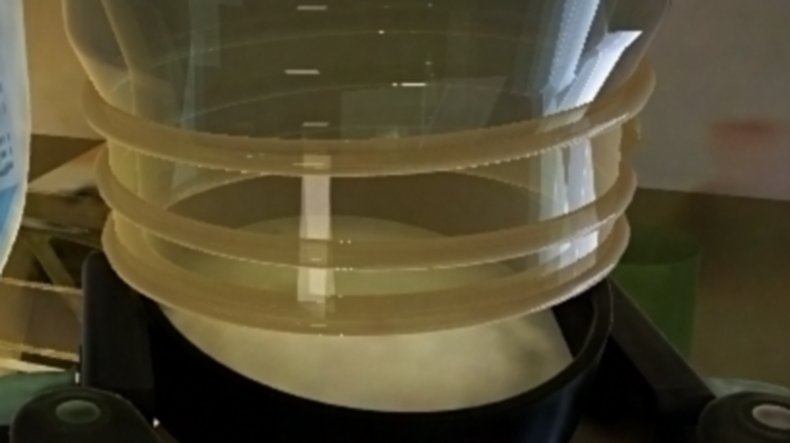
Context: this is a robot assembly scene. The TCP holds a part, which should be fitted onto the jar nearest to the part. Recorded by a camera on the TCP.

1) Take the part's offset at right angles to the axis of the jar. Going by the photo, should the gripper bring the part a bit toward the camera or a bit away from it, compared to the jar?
A bit toward the camera, 27 mm.
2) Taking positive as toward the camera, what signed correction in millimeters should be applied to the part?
+27 mm
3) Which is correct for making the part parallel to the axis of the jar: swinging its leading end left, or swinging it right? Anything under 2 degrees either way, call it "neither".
left
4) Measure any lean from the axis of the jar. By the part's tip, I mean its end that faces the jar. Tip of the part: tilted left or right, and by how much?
Right by 9°
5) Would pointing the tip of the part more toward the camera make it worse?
Yes
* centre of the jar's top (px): [356, 238]
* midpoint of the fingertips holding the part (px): [333, 319]
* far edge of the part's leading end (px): [375, 144]
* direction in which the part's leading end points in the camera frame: [0.03, -0.77, -0.63]
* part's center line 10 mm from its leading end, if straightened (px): [369, 347]
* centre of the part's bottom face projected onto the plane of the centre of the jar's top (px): [368, 143]
